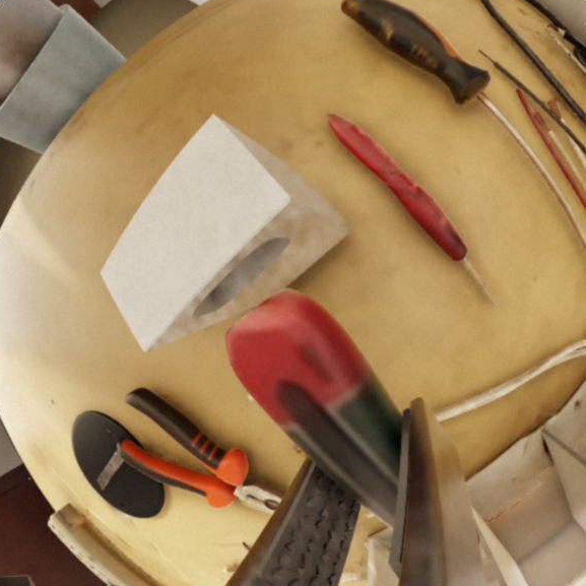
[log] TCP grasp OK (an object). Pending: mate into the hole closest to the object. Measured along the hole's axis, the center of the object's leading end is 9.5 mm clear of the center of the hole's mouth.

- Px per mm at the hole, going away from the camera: 0.9
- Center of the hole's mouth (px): (240, 279)
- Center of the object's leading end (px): (254, 309)
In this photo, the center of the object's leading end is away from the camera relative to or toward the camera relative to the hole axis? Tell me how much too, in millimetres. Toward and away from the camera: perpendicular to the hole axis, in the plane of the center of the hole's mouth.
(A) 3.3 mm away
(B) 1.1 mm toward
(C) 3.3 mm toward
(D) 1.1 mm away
C
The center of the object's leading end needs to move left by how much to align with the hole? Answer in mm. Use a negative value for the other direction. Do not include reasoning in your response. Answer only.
-1.7
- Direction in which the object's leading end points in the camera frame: [-0.61, -0.79, 0.00]
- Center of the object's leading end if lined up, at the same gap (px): (260, 306)
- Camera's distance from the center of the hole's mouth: 8.0 cm
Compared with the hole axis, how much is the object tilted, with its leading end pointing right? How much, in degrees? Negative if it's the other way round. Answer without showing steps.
0
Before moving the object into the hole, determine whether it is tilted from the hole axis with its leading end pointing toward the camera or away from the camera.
Toward
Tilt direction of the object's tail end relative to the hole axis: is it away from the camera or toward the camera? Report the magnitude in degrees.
Away, 5 degrees
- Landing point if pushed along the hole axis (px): (233, 280)
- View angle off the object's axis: 87 degrees
